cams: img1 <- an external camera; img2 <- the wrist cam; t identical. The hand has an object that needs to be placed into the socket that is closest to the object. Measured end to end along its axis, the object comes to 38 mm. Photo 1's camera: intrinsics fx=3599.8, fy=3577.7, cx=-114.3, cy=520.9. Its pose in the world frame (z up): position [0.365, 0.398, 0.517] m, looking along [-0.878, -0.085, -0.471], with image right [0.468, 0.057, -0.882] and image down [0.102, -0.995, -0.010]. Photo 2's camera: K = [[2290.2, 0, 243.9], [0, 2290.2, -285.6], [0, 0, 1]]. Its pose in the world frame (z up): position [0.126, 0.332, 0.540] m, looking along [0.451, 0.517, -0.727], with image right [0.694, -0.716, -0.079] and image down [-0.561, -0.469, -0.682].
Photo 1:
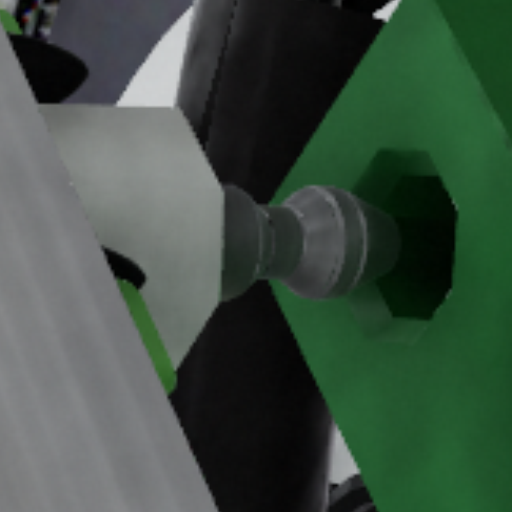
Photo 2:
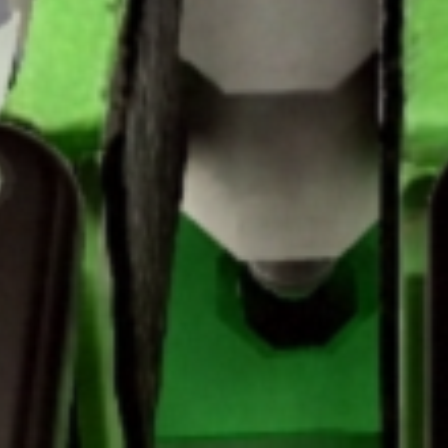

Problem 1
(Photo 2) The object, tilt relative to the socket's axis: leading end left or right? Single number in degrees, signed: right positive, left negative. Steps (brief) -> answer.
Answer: Leading end at [293, 278]
30 mm back along its center line: [281, 55]
If it were straight, that would be at [264, 48]
The difference has a component of 15.5 px right
At about 15.25 px/mm, that's 15.5 / 15.25 = 1.0 mm
Its back end leans asin(1.0 / 30) = 2° that way, so its leading end points left
Final answer: -2
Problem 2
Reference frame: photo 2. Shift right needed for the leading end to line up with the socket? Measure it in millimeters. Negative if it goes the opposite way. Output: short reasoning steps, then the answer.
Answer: Leading end at [293, 278], socket at [296, 283]
Gap along the axis ≈ 0.8 mm
Pushed straight in, it lands at [294, 283]
Its miss has a component of 1.9 px left
Scale that way ≈ 13.26 px/mm
Offset = 1.9 / 13.26 = 0.1 mm
Final answer: 0.1
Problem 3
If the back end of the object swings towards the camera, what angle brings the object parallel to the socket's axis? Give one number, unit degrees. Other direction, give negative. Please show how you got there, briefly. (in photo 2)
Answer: If it were straight, the object would be seen about 29° from end-on
It's seen about 28° from end-on
Its back end leans 29 - 28 = 1° towards the camera, so its leading end points away from the camera
Final answer: -1
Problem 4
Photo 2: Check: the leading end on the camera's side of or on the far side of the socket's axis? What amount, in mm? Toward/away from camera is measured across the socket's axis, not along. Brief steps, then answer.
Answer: Photo 2: leading end at [293, 278], socket at [296, 283]
Photo 1: leading end at [385, 243], socket at [396, 246]
Let g be the gap along the axis, d the offset away from photo 2's camera, and s the offset to the right in photo 2
s ≈ -0.1 mm
In photo 2 it looks 0.4 mm out along the axis: 0.49 g + 0.87 d = 0.4
In photo 1 it looks 0.7 mm out along the axis: 0.81 g - 0.38 d - 0.45 s = 0.7
Solving: g = 0.8 mm, d = 0.0 mm
Final answer: 0.0 mm
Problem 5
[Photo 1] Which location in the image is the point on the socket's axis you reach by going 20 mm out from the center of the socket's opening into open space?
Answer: [120, 230]
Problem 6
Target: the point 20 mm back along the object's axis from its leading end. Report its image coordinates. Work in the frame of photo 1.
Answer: [110, 241]
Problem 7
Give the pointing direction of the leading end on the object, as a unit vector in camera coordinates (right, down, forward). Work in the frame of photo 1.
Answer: [0.88, -0.03, 0.48]
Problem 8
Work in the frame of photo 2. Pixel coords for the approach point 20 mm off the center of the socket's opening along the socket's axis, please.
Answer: [278, 138]
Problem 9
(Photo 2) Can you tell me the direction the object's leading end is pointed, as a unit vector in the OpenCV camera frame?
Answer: [0.04, 0.67, 0.74]
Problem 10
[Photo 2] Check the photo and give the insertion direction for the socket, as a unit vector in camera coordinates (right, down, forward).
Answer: [0.08, 0.68, 0.73]
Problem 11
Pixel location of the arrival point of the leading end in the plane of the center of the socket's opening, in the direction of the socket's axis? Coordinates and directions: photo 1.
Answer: [395, 244]
